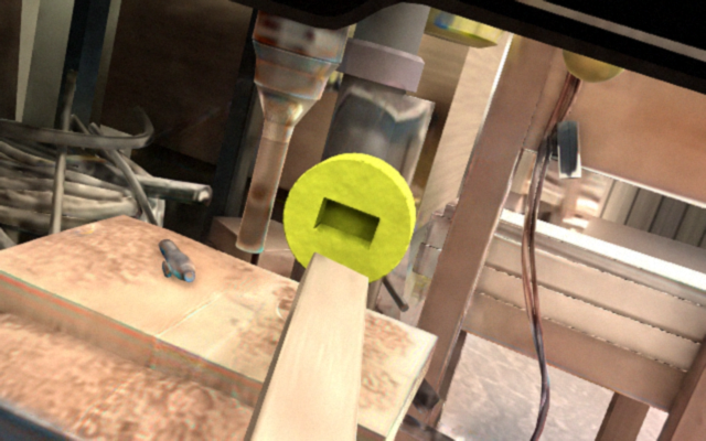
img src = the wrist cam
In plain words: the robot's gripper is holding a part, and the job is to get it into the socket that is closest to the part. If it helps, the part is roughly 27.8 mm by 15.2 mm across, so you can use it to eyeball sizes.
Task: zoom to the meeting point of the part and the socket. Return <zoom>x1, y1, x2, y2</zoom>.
<zoom>200, 130, 460, 390</zoom>
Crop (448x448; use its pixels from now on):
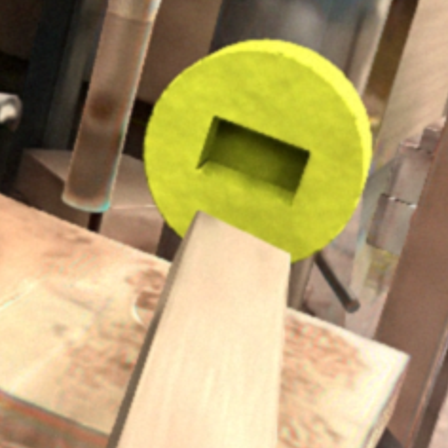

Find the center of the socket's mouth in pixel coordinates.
(252, 161)

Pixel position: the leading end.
(232, 255)

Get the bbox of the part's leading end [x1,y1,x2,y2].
[173, 208, 291, 300]

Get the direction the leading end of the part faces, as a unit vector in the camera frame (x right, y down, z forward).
[0.05, -0.27, 0.96]

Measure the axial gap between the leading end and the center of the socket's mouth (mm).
34.3 mm

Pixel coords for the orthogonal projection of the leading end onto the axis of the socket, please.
(230, 188)

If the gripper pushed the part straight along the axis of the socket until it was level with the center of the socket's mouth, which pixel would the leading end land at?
(254, 221)

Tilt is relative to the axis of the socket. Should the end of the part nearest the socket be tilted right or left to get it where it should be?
right

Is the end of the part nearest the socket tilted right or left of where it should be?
left

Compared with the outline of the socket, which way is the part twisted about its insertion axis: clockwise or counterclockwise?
It's twisted clockwise.

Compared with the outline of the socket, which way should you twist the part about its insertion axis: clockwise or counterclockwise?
Twist it counterclockwise.

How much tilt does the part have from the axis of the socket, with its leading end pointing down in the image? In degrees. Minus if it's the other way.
-4.0

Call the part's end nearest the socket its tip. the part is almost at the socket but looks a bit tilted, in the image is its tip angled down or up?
its tip is angled up.

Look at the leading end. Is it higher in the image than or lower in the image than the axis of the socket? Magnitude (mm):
lower, 18.4 mm
